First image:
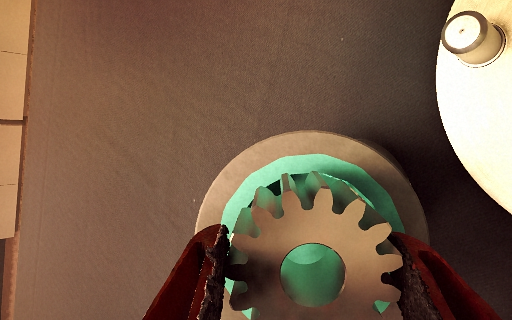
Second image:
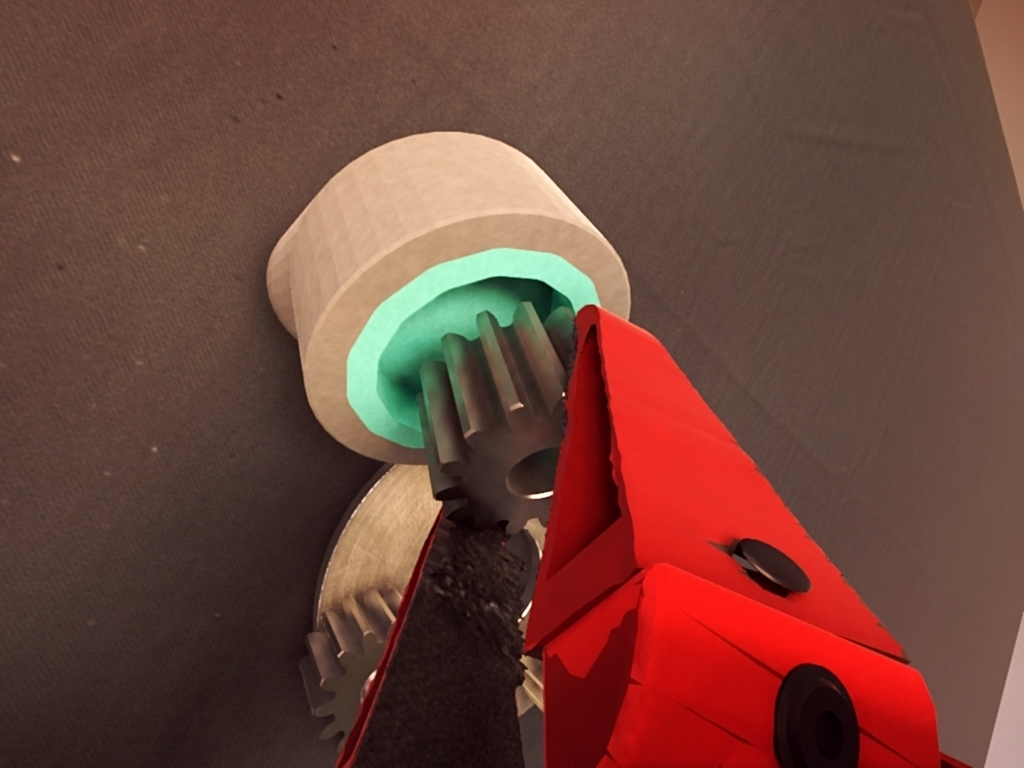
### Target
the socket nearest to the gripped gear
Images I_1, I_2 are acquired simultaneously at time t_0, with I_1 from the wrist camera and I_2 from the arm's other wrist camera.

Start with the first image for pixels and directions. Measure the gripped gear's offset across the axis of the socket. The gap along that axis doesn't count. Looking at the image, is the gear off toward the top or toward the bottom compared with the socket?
It's off toward the top of the image.
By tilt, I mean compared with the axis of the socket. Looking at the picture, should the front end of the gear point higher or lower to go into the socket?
lower
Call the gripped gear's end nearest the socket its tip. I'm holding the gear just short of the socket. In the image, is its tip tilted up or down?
Up
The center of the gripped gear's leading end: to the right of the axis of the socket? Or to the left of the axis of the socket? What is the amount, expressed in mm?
2.3 mm left
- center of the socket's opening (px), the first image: (310, 247)
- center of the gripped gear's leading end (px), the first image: (304, 239)
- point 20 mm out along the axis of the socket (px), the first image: (317, 264)
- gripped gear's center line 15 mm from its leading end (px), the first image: (308, 258)
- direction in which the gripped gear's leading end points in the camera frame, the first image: [0.05, -0.11, 0.99]
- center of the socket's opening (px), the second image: (483, 366)
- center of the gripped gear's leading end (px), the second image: (512, 380)
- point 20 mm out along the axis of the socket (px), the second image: (516, 433)
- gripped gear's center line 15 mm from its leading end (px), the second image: (531, 431)
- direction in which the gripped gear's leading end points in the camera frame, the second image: [-0.25, -0.69, 0.68]
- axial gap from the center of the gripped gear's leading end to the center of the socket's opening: 6.5 mm
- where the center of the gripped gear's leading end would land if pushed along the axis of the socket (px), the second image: (502, 360)
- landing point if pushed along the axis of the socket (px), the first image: (302, 235)
